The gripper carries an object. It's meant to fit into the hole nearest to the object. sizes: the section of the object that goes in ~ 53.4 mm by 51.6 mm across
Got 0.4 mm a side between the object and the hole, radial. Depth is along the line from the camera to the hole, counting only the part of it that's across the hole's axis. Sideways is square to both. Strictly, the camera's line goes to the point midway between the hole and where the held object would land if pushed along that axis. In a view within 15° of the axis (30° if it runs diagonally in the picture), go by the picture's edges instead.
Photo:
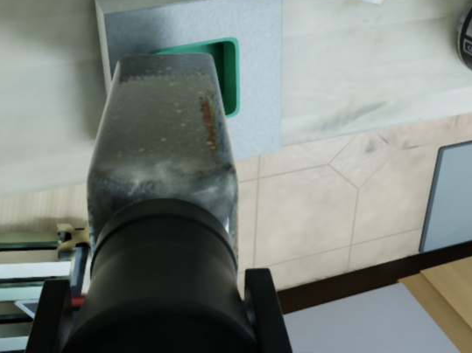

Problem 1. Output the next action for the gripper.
Tilt the object's back end 12° to the right and 11° away from the viewer, pivoting on its leading end. Roll it 2° anticlockwise, as seen from its back end. Shift the object 16.6 mm to the right and 17.6 mm away from the viewer. Then guide it straight in.
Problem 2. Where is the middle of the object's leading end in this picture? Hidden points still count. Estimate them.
(167, 95)
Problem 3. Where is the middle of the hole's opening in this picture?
(194, 85)
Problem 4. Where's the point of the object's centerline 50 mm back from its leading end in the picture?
(165, 140)
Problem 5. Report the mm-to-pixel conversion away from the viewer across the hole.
1.4
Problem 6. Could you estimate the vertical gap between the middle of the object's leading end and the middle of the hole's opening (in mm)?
20.9 mm
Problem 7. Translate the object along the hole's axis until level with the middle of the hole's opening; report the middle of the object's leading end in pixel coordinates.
(158, 78)
